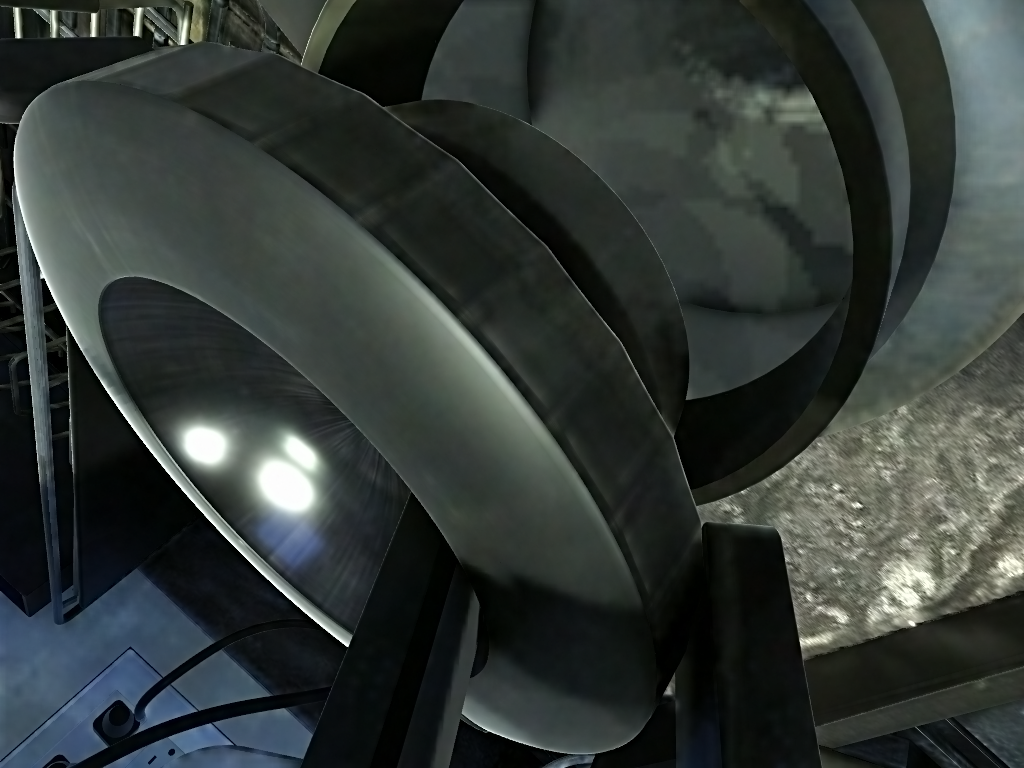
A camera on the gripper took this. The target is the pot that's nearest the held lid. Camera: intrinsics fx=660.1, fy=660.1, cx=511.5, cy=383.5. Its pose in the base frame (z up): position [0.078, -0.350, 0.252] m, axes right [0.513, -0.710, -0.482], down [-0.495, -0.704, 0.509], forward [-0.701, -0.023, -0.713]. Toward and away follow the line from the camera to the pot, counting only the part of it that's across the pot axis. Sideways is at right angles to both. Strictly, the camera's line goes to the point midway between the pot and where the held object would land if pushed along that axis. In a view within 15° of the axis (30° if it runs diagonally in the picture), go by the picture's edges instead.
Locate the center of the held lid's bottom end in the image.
(492, 314)
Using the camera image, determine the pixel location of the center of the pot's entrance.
(529, 270)
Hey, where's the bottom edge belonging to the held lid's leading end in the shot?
(625, 468)
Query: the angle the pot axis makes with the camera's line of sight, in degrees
37
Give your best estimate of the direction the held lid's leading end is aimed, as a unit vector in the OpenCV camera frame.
[0.56, -0.58, 0.59]
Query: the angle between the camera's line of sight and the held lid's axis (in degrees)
51
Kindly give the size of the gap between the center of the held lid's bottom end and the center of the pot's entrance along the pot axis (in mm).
9.0
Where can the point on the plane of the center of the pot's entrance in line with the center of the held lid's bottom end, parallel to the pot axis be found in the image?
(520, 290)
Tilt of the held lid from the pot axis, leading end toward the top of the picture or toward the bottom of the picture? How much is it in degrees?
1° up
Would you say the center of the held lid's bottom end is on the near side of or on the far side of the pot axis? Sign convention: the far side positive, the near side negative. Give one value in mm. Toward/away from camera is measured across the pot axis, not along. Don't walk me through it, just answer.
4.0
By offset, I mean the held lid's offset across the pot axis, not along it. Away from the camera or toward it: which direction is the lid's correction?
Toward the camera.
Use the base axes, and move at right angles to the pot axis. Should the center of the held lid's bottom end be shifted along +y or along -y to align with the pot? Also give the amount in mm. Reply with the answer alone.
1.1 mm +y
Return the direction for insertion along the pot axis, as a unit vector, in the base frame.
[0.00, 0.00, -1.00]
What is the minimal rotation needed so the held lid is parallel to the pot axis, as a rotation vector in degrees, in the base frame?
[0, 9, 0]
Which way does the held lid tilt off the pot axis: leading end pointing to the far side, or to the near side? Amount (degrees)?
9° to the near side
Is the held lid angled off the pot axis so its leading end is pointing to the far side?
No
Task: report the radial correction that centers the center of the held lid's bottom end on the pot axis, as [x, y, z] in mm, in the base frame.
[4.1, 1.1, 0.0]
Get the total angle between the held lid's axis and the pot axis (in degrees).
9
